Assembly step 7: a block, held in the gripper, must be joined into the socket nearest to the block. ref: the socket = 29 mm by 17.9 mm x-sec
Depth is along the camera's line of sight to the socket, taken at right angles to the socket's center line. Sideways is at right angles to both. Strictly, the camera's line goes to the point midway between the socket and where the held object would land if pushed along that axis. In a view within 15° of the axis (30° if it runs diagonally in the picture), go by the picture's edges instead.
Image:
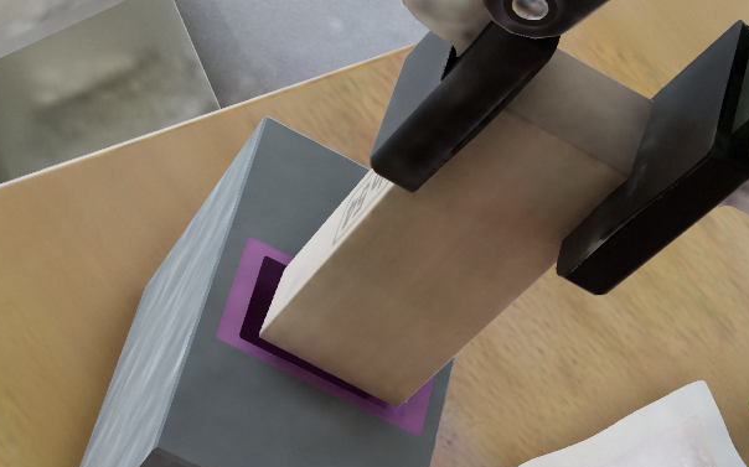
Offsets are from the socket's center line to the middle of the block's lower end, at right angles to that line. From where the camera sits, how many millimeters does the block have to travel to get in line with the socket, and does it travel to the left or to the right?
1.2 mm, to the left
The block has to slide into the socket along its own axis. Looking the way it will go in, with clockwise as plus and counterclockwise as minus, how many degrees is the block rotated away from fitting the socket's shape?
+2°
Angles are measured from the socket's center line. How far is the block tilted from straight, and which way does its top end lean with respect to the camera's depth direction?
9 degrees, top end toward the camera
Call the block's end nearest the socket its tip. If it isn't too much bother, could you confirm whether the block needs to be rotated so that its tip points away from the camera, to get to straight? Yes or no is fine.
No
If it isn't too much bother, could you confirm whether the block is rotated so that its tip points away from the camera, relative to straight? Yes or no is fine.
Yes
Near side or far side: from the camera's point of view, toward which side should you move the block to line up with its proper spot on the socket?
Far side
